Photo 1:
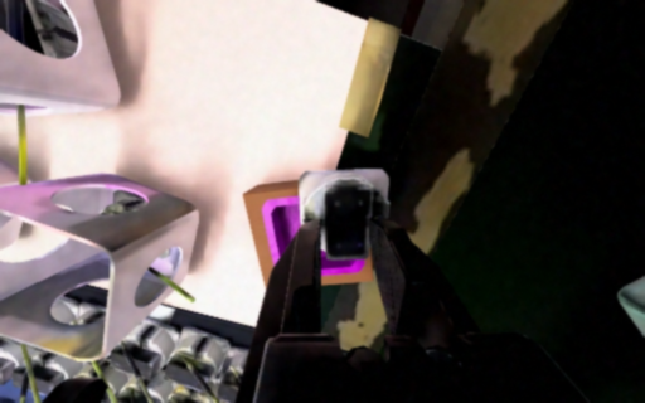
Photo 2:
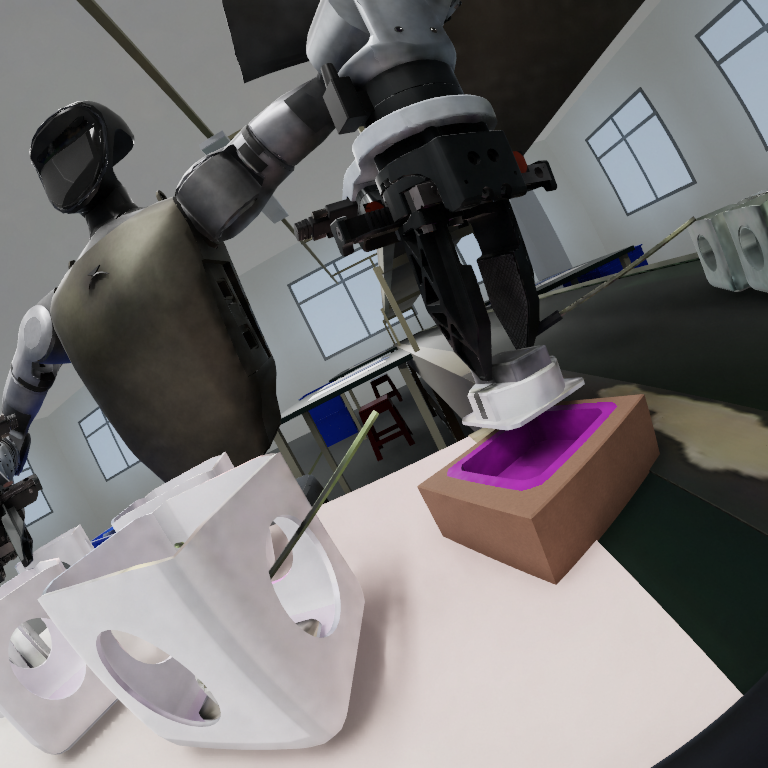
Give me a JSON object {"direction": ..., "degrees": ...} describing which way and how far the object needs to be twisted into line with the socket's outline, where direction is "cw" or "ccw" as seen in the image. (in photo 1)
{"direction": "ccw", "degrees": 6}
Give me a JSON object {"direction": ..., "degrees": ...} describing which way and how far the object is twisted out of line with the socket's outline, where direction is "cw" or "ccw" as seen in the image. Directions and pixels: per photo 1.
{"direction": "cw", "degrees": 6}
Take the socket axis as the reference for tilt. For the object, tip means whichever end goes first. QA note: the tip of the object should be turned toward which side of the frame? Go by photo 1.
Right
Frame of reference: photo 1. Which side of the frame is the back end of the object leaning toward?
Right
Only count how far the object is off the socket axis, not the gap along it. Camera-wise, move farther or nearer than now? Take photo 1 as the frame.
Farther
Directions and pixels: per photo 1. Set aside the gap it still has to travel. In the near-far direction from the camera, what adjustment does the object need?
Move it farther from the camera.
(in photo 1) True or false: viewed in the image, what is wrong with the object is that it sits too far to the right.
True
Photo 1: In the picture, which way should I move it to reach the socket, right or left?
left
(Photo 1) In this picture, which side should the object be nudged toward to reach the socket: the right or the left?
It should be nudged toward the left.
